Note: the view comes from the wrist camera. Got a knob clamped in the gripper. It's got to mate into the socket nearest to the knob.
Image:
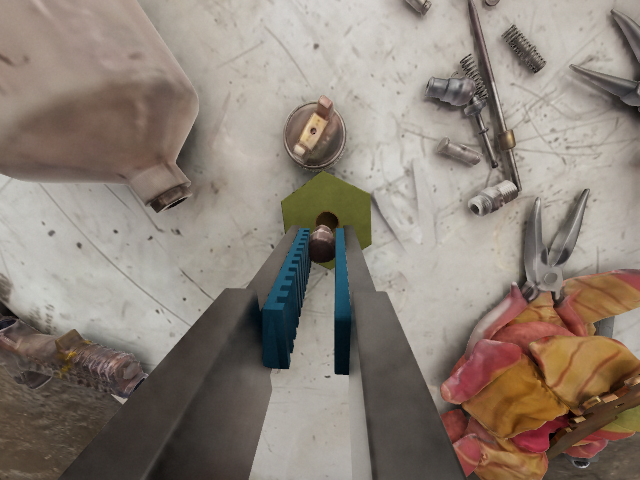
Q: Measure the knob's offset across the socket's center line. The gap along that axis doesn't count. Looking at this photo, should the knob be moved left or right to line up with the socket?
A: It should be moved right.
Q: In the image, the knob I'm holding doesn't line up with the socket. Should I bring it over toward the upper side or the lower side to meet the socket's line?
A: lower
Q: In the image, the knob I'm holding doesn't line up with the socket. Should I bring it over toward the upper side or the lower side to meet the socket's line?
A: lower
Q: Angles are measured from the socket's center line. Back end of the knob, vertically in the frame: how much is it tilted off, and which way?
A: 18°, down
